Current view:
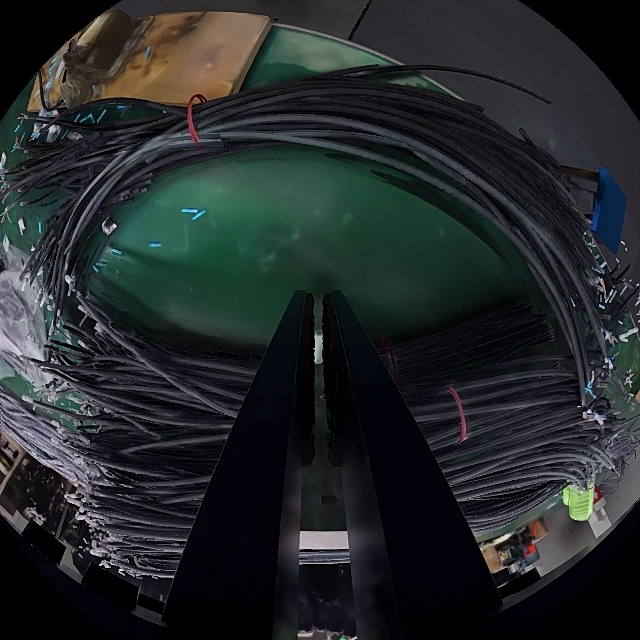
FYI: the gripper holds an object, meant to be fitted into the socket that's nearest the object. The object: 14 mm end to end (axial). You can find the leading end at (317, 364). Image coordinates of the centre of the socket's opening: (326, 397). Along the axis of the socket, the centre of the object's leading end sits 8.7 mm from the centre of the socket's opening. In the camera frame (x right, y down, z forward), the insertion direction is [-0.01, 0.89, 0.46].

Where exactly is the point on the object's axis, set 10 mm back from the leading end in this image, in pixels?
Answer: (318, 340)
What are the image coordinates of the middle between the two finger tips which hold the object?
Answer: (318, 327)
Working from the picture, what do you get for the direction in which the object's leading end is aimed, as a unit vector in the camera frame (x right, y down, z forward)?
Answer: [-0.02, 0.93, 0.36]
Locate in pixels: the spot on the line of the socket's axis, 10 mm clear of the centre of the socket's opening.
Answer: (327, 377)
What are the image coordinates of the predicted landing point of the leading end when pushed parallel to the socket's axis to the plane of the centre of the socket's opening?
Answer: (317, 382)
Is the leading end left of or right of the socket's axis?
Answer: Left
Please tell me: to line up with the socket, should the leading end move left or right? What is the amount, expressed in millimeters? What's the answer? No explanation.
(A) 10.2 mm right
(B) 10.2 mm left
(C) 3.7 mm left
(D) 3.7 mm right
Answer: D
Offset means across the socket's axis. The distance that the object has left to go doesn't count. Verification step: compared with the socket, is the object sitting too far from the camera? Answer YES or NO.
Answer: YES
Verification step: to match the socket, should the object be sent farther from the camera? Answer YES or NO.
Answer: NO
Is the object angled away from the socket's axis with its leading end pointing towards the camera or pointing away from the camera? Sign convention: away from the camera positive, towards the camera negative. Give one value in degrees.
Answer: -6.1
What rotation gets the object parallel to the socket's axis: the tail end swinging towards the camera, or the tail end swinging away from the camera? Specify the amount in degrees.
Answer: Towards, 6.1°
